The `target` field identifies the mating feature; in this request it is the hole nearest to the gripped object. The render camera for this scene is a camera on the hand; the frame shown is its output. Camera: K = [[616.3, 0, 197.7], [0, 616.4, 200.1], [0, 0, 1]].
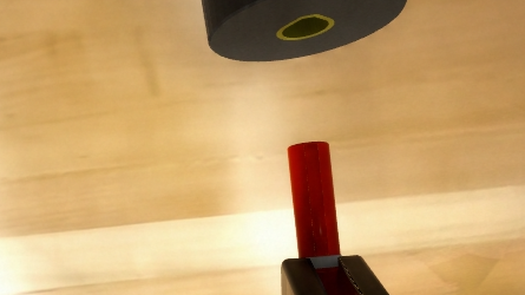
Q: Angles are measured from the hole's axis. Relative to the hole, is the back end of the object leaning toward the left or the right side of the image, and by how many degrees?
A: Toward the left side, 4 degrees
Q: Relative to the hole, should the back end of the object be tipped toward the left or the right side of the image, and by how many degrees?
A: Toward the right side, 4 degrees
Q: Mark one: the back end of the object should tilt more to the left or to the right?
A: right
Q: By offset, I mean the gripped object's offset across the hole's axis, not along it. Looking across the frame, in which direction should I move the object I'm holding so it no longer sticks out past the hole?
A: To the right.
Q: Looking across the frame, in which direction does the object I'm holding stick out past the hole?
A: To the left.
